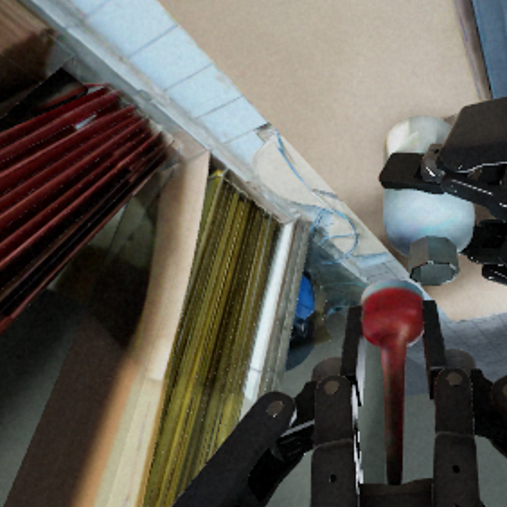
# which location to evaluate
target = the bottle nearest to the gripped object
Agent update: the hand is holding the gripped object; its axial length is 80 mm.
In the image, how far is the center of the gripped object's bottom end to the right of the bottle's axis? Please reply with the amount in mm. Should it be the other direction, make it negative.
-21.2
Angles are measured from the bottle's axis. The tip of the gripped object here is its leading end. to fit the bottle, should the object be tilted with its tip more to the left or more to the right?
right
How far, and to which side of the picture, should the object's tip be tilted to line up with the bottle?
2° to the right
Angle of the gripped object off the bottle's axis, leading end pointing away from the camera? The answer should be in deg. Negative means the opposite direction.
14
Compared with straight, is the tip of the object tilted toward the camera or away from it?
The tip is tilted 14° away from the camera.
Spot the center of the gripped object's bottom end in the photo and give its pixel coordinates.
(392, 299)
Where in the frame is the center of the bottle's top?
(433, 274)
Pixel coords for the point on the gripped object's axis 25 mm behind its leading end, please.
(393, 344)
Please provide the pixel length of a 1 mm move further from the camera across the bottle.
1.0
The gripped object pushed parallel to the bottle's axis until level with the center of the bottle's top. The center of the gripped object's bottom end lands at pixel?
(392, 280)
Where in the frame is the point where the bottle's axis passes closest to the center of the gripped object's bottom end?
(435, 294)
